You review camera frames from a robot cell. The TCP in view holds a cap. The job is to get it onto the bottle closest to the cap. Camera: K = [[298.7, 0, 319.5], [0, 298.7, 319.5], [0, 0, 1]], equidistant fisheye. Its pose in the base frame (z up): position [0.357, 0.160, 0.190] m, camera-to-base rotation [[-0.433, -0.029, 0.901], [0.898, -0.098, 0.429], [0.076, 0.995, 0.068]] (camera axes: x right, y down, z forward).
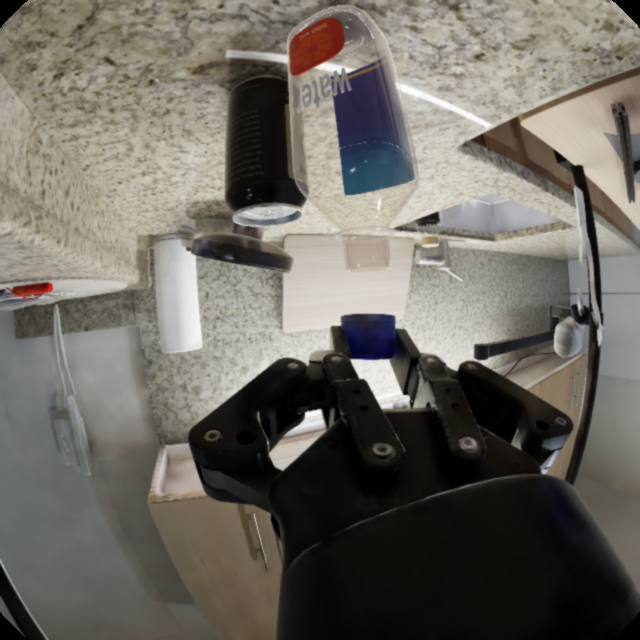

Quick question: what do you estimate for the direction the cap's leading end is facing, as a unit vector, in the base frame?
[0.11, 0.15, -0.98]

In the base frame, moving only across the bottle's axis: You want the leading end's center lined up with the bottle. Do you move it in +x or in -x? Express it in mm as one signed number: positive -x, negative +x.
7.8

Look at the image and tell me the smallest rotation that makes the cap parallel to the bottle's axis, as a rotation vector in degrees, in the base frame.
[-9, 6, 0]

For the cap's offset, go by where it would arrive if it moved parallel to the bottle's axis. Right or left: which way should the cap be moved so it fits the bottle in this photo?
right

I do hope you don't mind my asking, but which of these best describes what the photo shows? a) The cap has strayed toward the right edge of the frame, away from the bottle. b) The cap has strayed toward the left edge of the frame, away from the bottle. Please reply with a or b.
b

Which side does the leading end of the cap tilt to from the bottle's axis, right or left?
Right

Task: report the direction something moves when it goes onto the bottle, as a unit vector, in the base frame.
[0.00, 0.00, -1.00]

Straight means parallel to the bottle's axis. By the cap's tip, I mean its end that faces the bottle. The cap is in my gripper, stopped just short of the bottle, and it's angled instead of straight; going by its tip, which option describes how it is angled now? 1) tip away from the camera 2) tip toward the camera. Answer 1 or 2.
1

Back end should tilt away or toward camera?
away

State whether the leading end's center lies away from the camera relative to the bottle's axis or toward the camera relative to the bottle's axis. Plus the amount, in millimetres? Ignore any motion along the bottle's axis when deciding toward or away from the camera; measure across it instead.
Hard to tell from this view: probably between 4.0 mm toward and 21.0 mm away. I'd look again from closer, or from another side.
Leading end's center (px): (368, 316)
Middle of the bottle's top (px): (368, 269)
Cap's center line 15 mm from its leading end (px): (368, 343)
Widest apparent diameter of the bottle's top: 48 px
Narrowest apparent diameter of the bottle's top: 4 px
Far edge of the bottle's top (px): (368, 271)
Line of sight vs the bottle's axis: 85.0°
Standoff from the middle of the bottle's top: 25.1 mm
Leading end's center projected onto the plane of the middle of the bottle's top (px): (364, 271)
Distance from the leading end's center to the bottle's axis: 8.4 mm
